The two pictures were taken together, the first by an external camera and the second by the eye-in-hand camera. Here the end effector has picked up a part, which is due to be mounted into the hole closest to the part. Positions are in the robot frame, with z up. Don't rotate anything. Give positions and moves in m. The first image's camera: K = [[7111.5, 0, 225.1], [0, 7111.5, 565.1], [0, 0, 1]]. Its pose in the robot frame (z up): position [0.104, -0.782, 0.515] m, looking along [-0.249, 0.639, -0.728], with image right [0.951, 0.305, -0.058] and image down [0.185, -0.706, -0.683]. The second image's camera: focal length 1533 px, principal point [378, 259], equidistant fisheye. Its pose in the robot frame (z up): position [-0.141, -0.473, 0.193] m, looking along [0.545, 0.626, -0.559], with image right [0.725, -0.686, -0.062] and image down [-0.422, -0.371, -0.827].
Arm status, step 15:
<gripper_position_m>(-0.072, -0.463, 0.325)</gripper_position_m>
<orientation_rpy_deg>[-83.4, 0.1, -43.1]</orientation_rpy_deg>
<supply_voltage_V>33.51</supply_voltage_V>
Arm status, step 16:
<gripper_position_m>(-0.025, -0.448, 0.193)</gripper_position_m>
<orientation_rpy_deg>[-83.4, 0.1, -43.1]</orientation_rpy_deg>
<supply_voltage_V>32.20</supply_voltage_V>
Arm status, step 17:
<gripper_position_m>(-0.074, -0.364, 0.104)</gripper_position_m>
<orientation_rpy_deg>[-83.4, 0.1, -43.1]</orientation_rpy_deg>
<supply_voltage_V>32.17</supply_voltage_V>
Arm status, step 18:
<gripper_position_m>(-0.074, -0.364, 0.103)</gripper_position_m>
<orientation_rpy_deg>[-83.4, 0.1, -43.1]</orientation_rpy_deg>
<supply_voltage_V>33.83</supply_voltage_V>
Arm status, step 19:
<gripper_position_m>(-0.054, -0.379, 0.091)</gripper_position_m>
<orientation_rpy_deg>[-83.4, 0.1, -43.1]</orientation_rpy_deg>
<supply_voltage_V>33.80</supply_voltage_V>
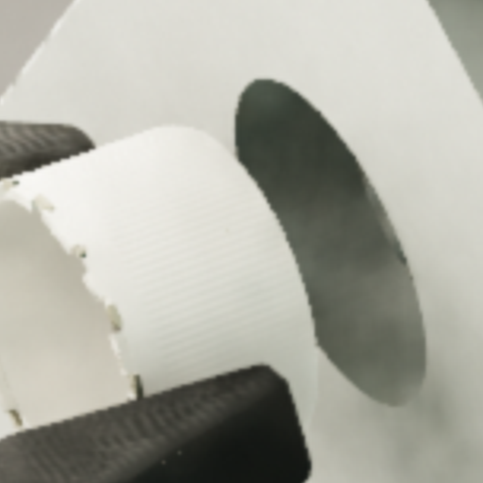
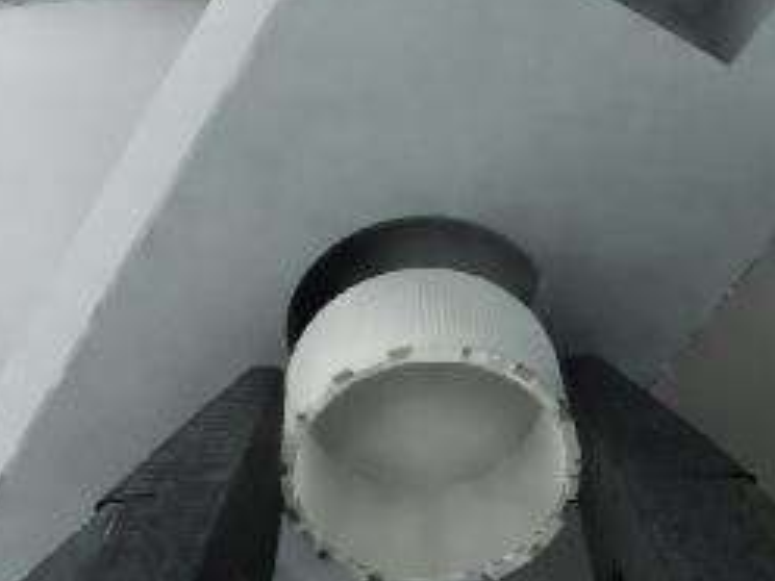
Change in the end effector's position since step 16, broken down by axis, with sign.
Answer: (-0.029, 0.069, -0.102)

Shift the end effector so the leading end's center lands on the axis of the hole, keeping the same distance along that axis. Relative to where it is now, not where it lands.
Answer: (0.000, 0.000, 0.000)
